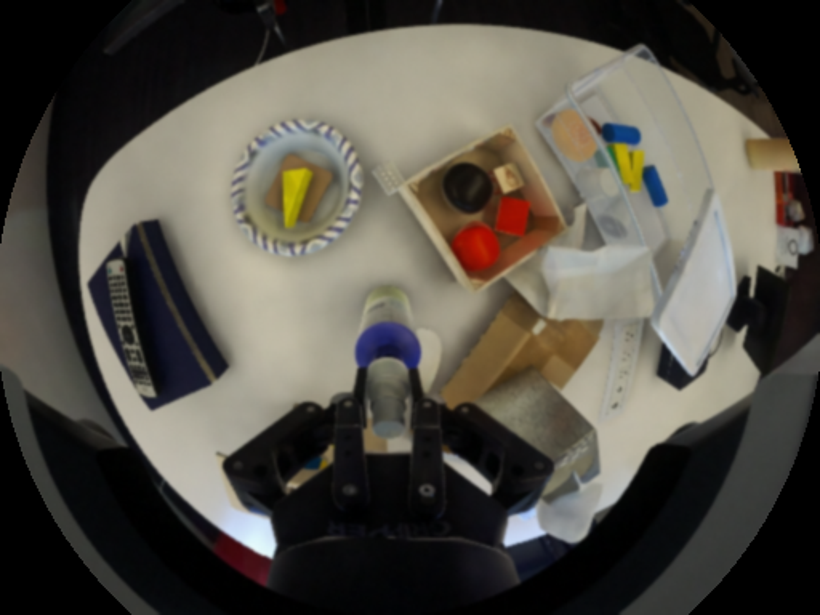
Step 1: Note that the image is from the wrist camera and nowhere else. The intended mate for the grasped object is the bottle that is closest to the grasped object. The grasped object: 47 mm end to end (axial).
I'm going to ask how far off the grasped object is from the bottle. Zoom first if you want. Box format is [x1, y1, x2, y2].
[320, 300, 490, 470]
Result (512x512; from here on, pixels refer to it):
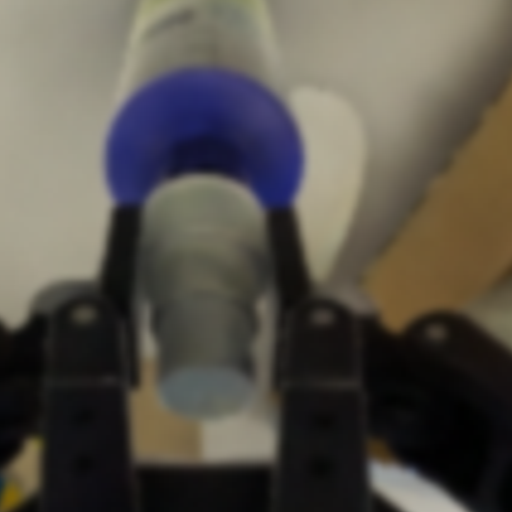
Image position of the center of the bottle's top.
(203, 202)
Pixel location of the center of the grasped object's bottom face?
(202, 224)
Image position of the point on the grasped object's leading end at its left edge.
(138, 223)
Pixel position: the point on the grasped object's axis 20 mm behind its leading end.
(202, 287)
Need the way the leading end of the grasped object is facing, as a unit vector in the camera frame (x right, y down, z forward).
[-0.06, -0.44, 0.89]
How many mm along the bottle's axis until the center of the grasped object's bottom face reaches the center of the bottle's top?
12.9 mm
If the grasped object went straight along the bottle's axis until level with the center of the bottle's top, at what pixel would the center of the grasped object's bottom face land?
(201, 195)
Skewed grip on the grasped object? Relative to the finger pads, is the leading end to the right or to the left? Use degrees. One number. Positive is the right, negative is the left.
0
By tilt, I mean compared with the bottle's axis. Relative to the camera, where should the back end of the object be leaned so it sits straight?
Toward the camera
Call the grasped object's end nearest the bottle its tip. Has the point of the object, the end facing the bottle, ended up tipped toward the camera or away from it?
Toward the camera
